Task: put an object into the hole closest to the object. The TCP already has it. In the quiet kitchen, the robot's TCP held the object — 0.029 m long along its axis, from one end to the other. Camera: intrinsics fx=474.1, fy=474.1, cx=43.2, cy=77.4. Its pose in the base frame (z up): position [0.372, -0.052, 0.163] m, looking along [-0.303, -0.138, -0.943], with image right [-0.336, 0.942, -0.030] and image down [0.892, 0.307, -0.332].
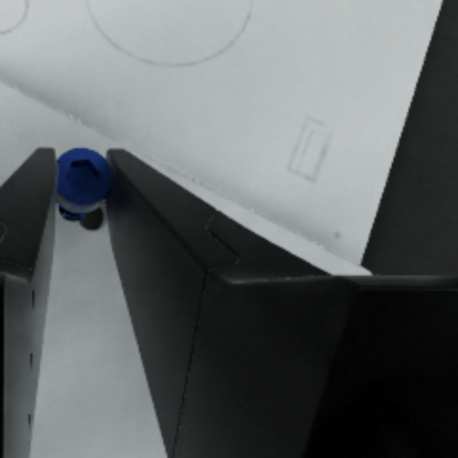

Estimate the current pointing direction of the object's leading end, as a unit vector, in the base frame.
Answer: [0.16, 0.00, -0.99]
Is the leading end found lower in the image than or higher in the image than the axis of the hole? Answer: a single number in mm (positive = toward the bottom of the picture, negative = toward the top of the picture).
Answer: -1.6
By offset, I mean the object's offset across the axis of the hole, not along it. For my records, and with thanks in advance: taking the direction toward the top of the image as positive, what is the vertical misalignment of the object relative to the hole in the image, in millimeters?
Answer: +1.6 mm
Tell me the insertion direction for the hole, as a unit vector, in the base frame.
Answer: [0.00, 0.00, -1.00]
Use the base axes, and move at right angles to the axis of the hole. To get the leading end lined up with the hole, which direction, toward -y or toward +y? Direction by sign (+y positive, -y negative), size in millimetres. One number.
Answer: 6.0
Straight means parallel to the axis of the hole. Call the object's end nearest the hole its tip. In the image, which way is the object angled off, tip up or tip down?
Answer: Tip down
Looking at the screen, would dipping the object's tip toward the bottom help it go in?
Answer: No
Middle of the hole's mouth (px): (92, 214)
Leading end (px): (72, 205)
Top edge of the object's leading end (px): (72, 190)
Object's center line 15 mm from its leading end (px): (77, 191)
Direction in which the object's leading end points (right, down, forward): [-0.02, 0.47, 0.88]
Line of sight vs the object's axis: 13.8°
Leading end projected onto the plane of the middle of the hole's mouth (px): (71, 208)
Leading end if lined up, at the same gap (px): (94, 212)
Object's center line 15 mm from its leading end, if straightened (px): (74, 200)
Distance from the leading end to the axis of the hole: 6.1 mm
